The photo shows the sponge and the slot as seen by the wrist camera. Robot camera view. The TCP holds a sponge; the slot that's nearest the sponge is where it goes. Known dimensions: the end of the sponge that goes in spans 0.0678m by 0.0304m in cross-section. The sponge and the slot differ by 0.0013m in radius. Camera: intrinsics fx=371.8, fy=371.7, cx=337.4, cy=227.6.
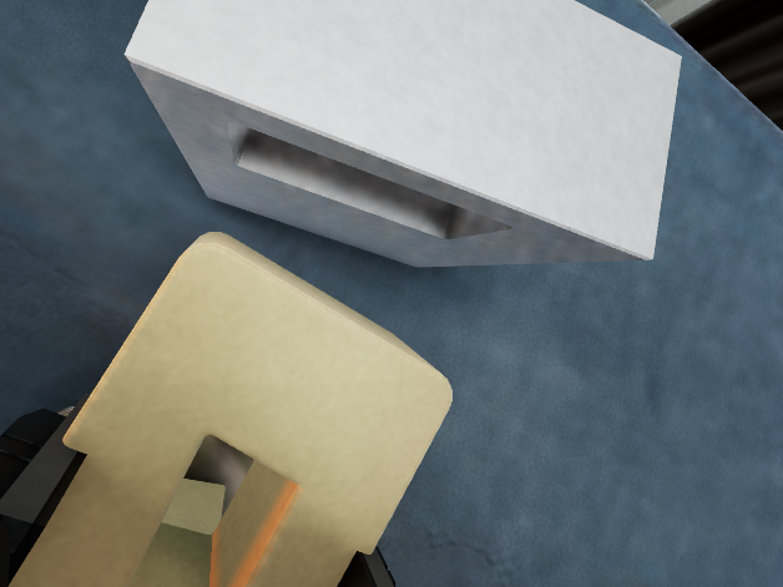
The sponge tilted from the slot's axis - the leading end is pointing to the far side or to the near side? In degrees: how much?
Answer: 4° to the near side
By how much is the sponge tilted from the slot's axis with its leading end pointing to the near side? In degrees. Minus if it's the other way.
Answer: +4
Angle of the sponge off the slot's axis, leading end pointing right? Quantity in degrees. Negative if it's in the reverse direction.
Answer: +16
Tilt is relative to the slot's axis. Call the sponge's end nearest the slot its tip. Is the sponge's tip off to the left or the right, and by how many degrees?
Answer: The right, 16°
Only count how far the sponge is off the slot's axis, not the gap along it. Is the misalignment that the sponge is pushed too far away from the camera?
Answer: No
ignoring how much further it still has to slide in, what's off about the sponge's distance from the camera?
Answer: it's too close
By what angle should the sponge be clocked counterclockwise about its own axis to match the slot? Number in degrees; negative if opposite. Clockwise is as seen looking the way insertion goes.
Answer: +7
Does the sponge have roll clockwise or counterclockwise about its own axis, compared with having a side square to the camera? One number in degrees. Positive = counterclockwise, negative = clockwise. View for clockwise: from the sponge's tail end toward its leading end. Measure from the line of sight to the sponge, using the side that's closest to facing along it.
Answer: -20
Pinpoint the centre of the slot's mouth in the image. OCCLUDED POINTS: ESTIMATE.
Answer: x=361, y=193
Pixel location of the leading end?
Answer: x=330, y=299
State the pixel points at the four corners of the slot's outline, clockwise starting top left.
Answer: x=226, y=119, x=516, y=228, x=446, y=239, x=234, y=164
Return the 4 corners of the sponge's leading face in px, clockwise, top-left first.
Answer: x=220, y=226, x=400, y=337, x=458, y=384, x=214, y=236
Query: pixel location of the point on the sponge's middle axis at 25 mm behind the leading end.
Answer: x=272, y=391
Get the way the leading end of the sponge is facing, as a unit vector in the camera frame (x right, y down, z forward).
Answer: [0.54, -0.84, 0.09]
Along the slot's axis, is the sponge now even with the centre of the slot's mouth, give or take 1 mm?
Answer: No
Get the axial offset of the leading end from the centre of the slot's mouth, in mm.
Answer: 29.0
